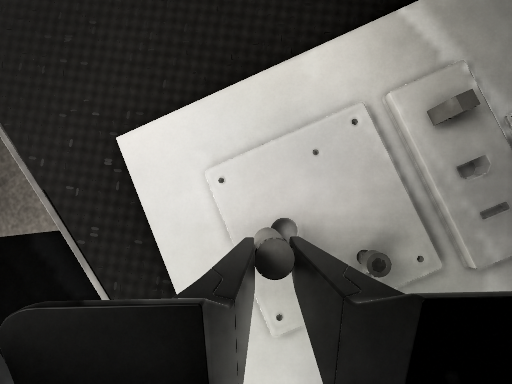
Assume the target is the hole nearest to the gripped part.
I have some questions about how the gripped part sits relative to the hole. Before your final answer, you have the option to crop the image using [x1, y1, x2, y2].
[210, 180, 330, 300]
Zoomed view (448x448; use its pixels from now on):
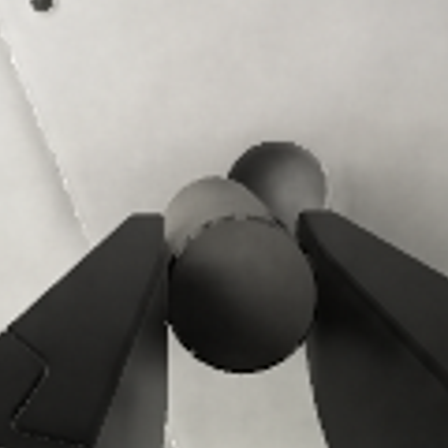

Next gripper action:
Swing the gripped part's tail end 4° left, pivoting on its leading end. Move the gripped part 10.3 mm right and 4.6 mm toward the top of the picture. Then push it straight in.

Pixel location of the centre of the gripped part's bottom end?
(214, 228)

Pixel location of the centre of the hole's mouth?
(278, 193)

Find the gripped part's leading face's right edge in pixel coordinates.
(266, 228)

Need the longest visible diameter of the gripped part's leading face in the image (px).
105 px

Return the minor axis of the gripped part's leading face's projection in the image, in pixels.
103 px

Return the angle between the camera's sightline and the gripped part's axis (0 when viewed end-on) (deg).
8°

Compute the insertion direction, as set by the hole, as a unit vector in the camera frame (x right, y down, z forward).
[0.07, 0.06, 1.00]

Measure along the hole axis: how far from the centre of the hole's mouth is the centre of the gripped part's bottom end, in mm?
Hard to tell from nearly end-on: probably 3 to 19 mm. A side view would settle it.

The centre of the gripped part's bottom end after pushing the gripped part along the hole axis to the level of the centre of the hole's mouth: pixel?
(215, 221)

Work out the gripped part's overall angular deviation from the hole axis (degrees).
4°
